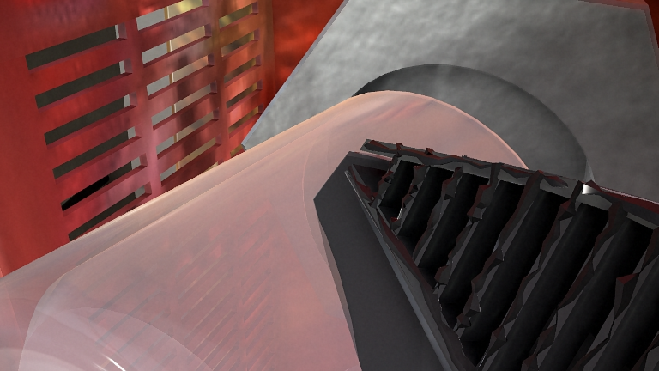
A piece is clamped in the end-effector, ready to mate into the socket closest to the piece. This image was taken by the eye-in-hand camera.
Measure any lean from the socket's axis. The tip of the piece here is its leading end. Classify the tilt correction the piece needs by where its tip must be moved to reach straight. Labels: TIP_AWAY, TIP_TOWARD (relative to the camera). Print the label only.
TIP_TOWARD

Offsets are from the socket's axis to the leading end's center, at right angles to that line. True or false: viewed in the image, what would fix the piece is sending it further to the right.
True

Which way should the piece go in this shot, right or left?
It should go right.

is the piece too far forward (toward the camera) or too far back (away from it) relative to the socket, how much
too far back, 2.3 mm

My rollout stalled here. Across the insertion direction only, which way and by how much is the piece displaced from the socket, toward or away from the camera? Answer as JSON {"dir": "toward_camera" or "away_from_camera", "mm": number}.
{"dir": "away_from_camera", "mm": 2.3}

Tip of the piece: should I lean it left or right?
Left.
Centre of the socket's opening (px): (456, 190)
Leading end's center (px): (418, 227)

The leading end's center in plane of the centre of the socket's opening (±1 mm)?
No
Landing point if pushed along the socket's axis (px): (428, 192)
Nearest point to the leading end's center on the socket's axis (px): (449, 225)
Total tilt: 16°
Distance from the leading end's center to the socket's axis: 0.0069 m
